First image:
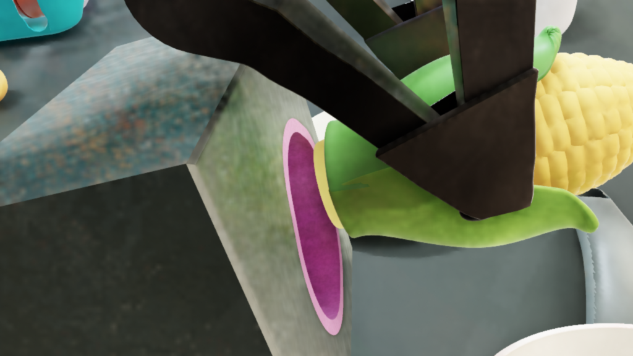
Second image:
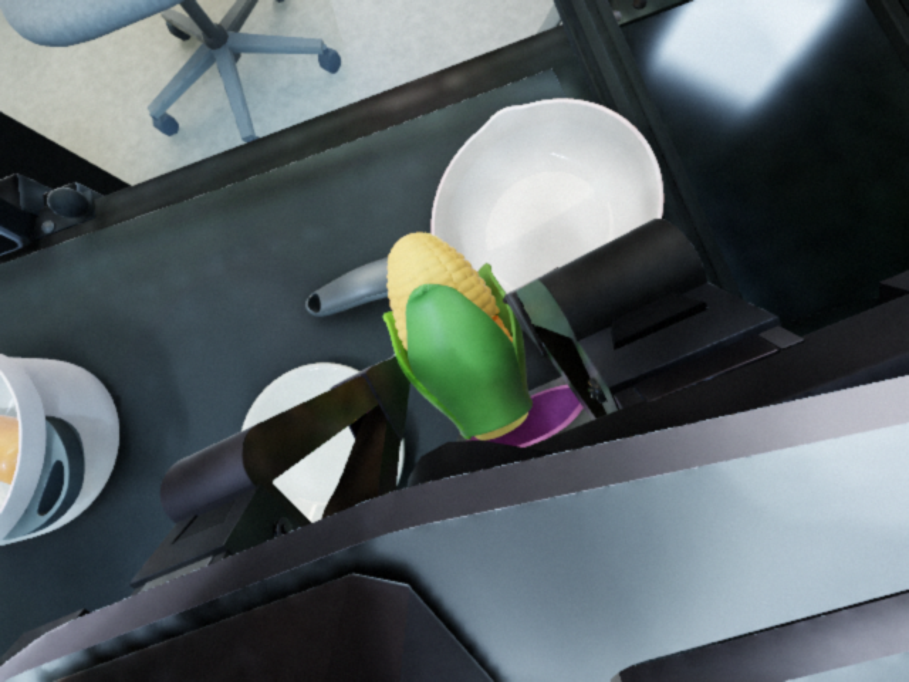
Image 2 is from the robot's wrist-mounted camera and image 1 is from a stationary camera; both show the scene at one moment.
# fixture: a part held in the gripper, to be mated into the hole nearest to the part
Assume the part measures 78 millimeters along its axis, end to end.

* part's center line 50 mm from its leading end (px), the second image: (442, 305)

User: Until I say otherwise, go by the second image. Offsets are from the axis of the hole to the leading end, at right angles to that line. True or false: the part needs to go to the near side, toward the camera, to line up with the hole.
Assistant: False

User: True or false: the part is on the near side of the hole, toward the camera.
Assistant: True
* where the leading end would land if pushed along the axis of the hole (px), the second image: (505, 430)
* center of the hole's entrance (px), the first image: (318, 222)
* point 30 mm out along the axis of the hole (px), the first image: (442, 198)

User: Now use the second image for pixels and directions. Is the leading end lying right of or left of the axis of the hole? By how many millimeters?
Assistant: left, 9.7 mm

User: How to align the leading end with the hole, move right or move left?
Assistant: right
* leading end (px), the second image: (501, 424)
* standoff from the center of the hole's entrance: 3.0 mm

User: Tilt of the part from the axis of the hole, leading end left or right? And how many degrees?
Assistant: 0 deg

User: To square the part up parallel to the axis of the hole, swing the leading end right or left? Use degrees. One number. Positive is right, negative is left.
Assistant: 0
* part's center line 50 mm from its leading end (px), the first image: (531, 134)
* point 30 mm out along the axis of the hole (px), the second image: (492, 348)
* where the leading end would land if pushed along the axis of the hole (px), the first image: (315, 188)
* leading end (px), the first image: (326, 185)

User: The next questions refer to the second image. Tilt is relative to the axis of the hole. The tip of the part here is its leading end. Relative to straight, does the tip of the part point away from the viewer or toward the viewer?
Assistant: away
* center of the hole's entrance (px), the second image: (526, 417)

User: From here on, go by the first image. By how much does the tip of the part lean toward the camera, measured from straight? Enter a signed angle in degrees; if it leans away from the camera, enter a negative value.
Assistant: -2°

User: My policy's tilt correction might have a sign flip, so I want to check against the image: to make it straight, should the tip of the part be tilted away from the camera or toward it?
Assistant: The tip should be tilted toward the camera.
